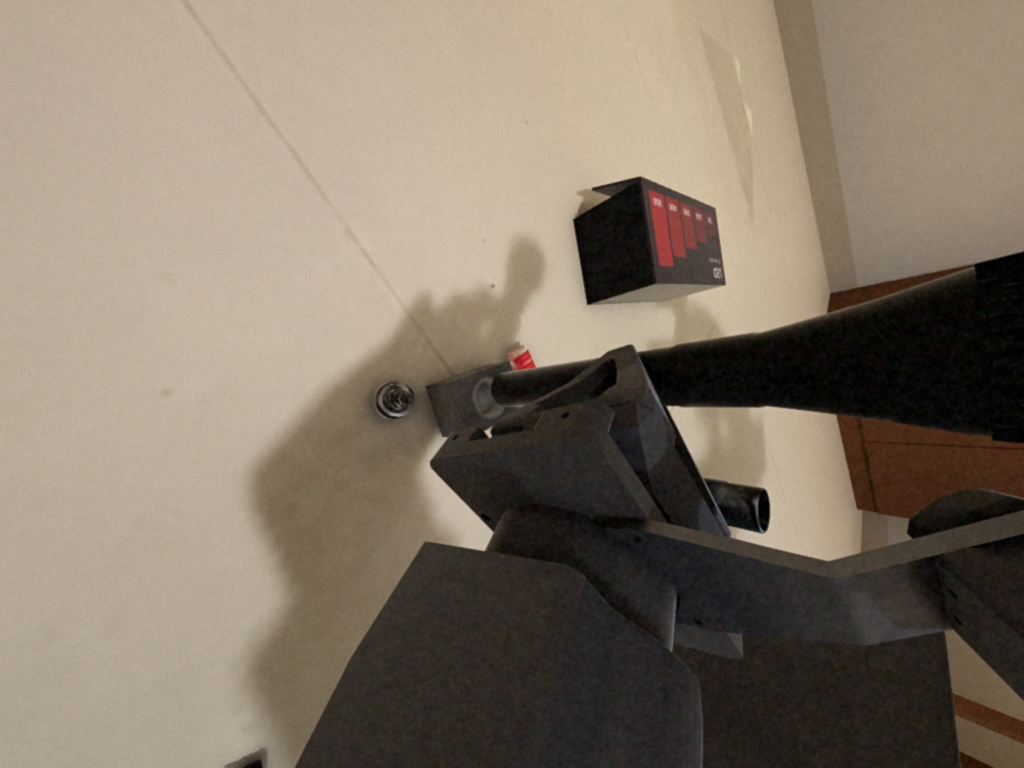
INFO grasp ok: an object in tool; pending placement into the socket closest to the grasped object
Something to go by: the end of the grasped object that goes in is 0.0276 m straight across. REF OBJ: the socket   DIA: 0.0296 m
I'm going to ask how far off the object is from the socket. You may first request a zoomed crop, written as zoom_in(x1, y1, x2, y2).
zoom_in(440, 310, 600, 470)
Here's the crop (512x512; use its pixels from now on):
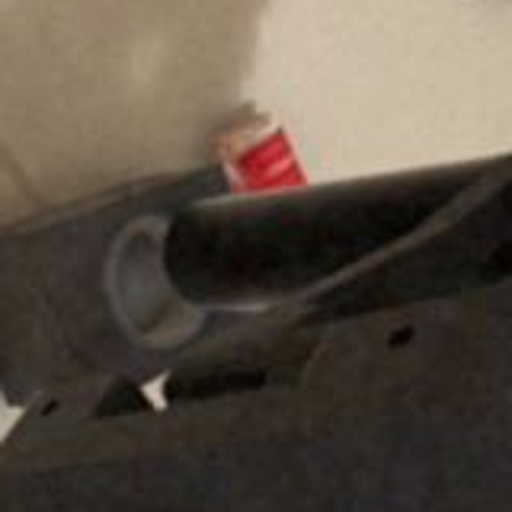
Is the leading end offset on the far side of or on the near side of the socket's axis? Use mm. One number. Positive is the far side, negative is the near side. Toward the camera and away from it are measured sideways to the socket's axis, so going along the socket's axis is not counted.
12.5
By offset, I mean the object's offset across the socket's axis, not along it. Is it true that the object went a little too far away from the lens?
Yes
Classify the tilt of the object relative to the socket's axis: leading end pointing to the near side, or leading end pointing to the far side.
Far side
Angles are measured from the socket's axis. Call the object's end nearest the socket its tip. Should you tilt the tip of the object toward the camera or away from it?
toward
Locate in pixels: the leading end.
[208, 254]
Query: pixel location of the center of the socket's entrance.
[160, 281]
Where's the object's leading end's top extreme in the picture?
[204, 200]
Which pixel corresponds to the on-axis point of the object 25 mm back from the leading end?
[268, 249]
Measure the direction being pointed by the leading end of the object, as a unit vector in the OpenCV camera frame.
[-0.58, 0.06, 0.81]
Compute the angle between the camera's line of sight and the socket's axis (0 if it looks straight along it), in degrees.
35
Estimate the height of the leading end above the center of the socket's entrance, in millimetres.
3.8
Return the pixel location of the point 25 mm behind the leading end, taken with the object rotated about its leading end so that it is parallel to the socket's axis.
[273, 249]
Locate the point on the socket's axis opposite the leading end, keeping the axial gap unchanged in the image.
[169, 280]
